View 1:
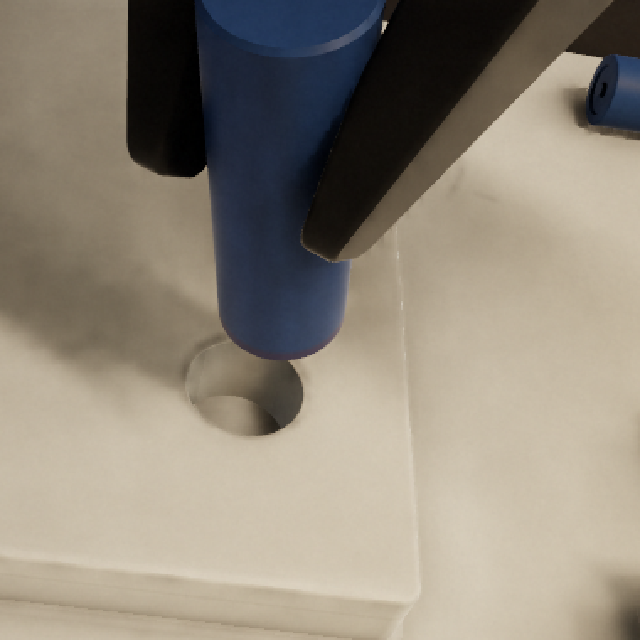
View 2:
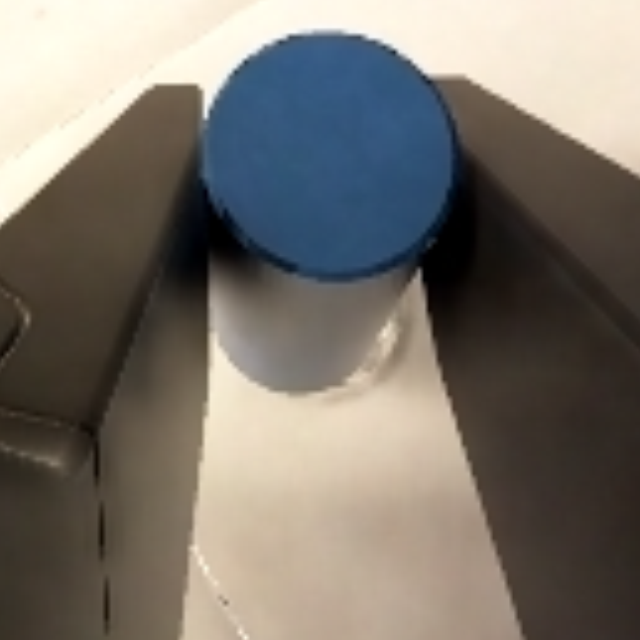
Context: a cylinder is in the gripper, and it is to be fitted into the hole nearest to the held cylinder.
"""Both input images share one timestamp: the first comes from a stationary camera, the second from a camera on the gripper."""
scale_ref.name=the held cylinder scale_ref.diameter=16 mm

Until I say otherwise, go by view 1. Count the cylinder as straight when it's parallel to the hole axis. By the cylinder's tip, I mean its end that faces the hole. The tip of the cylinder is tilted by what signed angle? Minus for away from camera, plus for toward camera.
-11°
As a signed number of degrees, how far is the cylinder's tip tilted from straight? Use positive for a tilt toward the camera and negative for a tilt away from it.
-11°
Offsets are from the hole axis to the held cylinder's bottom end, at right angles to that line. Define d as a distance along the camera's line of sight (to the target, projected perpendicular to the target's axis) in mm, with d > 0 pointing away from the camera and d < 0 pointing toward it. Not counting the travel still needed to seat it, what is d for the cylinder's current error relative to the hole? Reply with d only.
-1.5
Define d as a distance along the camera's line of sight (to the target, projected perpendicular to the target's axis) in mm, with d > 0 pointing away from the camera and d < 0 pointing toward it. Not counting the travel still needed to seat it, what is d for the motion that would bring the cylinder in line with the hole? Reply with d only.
1.5
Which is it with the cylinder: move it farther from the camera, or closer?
Move it farther from the camera, 1.5 mm.
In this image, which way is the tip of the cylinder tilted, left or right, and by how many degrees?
Right, 8 degrees
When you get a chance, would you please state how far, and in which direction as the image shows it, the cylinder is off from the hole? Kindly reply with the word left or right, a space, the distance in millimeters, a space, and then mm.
right 1.9 mm
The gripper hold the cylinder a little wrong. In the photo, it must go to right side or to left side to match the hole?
Left side
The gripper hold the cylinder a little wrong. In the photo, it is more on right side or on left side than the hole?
Right side
